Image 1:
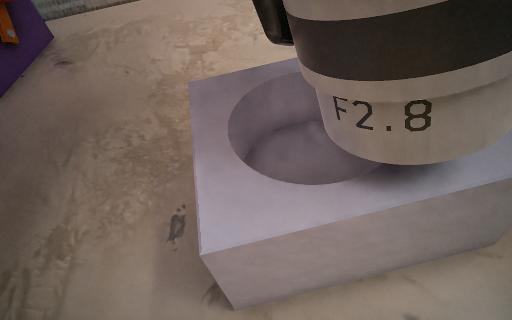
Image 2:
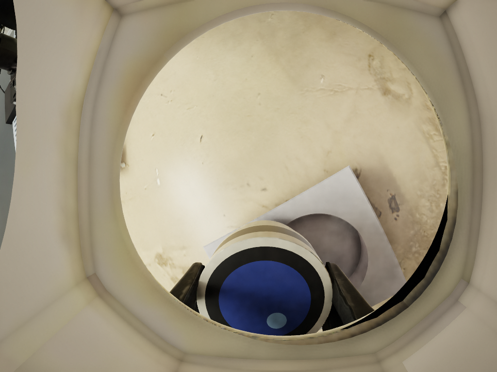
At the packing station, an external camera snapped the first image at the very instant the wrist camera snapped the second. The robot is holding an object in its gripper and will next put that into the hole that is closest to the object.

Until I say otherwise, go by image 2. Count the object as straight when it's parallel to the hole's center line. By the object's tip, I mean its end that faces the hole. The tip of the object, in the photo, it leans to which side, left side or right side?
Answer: left
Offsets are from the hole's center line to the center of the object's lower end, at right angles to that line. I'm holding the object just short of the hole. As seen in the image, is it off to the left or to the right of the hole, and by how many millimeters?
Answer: To the left, 29 mm
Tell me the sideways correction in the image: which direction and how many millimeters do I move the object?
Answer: Right, 29 mm
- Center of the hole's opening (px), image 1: [310, 117]
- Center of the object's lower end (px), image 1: [408, 105]
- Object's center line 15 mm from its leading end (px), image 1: [408, 57]
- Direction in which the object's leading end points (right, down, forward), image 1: [0.33, 0.71, 0.62]
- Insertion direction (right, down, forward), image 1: [0.14, 0.66, 0.73]
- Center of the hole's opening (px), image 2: [317, 264]
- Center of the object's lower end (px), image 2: [264, 262]
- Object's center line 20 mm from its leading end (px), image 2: [264, 276]
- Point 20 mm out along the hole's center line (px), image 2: [316, 276]
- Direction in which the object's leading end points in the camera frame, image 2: [0.06, -0.05, 1.00]
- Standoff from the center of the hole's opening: 10 mm
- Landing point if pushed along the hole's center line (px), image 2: [268, 257]
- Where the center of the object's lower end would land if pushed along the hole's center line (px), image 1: [400, 131]
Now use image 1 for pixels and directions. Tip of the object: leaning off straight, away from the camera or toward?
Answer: Toward
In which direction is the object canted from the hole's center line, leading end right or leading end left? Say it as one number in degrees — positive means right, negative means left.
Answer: +12.7
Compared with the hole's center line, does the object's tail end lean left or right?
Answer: Left
